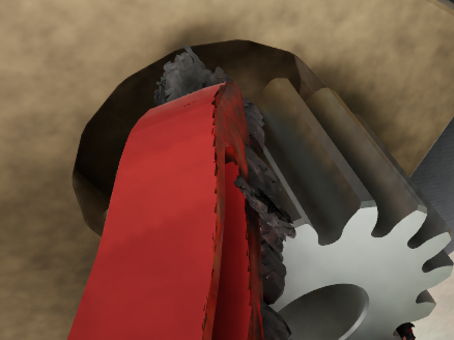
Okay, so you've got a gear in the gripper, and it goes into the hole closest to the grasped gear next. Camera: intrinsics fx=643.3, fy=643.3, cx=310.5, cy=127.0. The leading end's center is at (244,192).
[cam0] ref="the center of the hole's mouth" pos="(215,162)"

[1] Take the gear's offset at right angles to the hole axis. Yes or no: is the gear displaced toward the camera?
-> No

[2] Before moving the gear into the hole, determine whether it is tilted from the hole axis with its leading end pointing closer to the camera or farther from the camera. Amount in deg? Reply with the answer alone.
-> Closer, 4 degrees

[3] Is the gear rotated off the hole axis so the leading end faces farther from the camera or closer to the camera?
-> Closer

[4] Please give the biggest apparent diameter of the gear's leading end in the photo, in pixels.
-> 281 px

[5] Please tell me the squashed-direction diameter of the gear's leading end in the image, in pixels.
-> 184 px

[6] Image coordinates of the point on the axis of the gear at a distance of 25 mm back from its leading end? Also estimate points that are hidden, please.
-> (313,325)

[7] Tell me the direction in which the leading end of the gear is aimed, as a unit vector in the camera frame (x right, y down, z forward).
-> [-0.42, -0.60, 0.68]

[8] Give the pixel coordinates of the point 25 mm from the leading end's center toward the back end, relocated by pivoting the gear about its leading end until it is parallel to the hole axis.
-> (312,316)

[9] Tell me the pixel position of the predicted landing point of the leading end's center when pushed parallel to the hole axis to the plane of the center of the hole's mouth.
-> (230,165)
